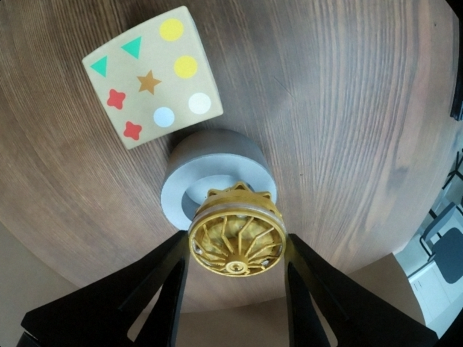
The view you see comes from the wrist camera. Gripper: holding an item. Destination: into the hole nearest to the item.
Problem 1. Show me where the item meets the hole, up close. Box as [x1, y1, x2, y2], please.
[130, 100, 370, 340]
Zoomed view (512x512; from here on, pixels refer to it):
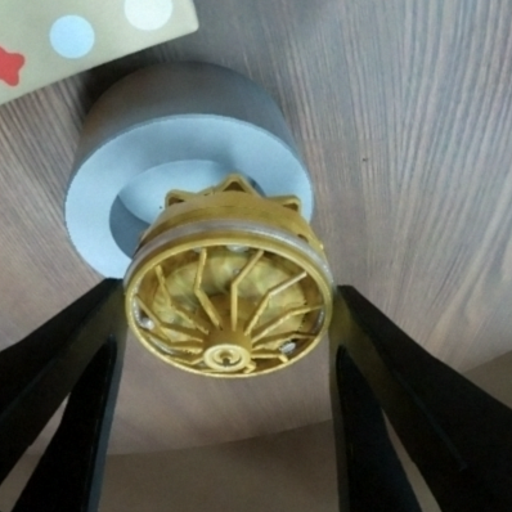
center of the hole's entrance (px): (190, 225)
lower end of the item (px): (230, 252)
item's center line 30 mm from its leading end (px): (227, 337)
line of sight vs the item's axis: 39 degrees
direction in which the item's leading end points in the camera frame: [0.05, -0.44, 0.89]
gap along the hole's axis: 19.9 mm
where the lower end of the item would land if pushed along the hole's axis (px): (221, 204)
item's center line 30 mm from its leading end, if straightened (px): (247, 349)
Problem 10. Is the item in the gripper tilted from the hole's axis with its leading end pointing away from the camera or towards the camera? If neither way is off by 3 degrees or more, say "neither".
away
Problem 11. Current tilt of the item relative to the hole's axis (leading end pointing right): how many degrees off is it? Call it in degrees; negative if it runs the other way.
8
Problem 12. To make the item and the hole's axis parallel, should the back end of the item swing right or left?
right
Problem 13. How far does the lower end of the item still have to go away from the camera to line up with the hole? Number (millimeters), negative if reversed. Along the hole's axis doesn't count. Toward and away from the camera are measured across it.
7.6
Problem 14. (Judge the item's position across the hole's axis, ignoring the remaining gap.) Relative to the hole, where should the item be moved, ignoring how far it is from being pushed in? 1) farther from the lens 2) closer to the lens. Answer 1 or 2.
1
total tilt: 14 degrees
